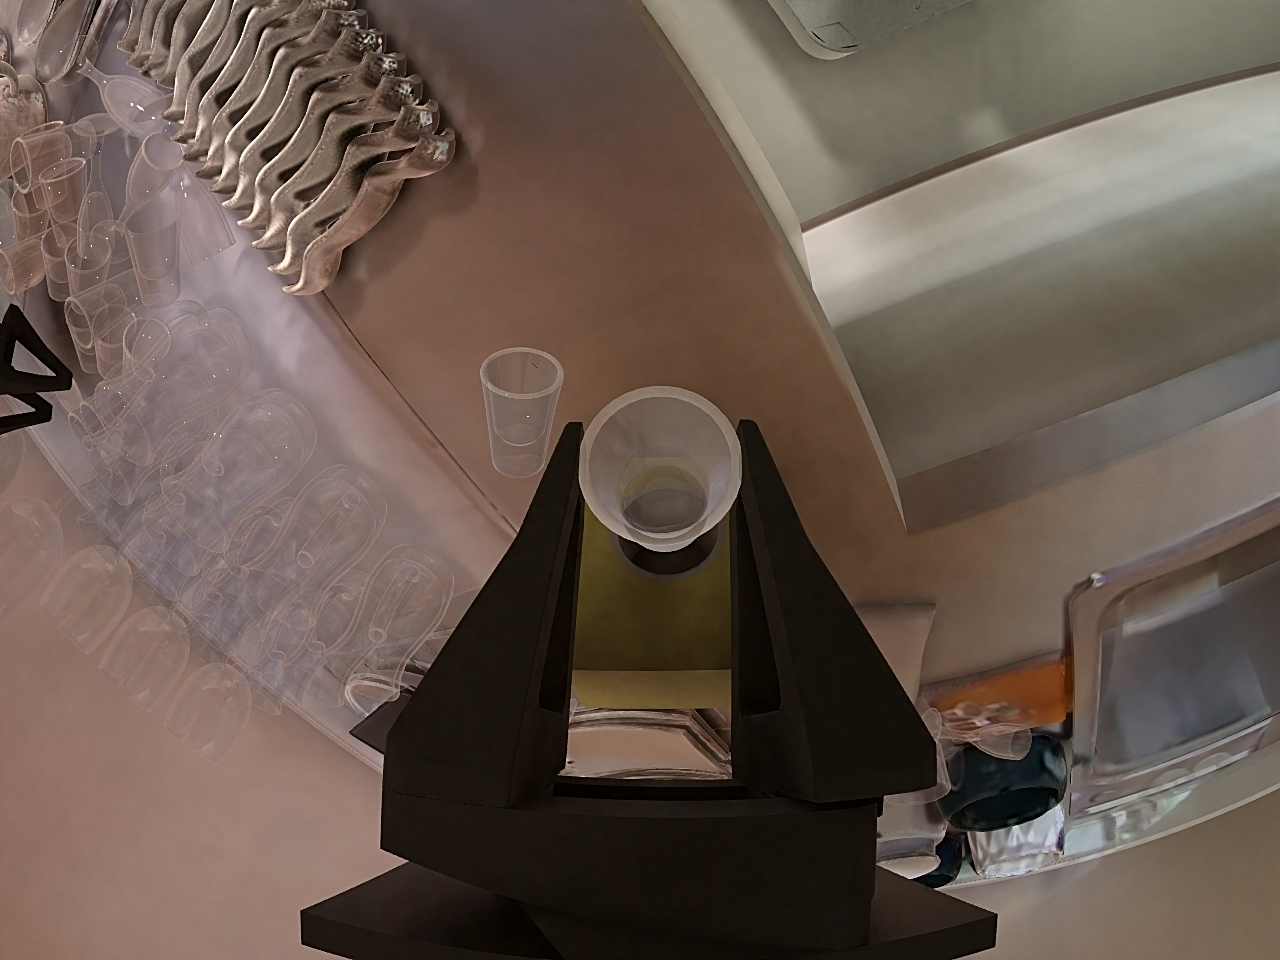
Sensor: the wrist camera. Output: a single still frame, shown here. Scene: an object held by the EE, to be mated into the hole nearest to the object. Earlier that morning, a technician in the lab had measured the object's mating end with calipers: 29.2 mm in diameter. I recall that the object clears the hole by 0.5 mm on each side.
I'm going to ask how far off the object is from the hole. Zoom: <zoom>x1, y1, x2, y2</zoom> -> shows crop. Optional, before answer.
<zoom>470, 270, 850, 650</zoom>
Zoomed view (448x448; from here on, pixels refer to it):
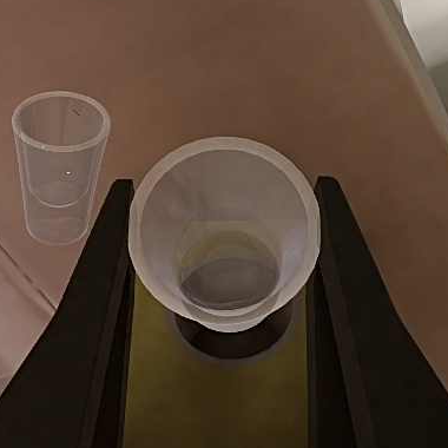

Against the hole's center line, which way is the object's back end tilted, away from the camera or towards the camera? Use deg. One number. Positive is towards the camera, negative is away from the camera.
21

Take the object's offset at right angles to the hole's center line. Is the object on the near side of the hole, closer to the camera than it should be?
No

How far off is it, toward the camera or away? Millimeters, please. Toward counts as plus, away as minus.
-0.7 mm

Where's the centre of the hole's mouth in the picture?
x=233, y=306

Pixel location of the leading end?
x=229, y=283

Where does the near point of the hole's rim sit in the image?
x=237, y=359

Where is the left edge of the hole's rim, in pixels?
x=174, y=311

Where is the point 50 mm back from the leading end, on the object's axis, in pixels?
x=224, y=227

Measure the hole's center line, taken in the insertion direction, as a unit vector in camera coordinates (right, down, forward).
[0.08, 0.58, 0.81]

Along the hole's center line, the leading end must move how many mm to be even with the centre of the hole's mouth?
9.9 mm

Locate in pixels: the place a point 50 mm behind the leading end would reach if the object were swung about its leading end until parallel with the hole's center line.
x=215, y=137
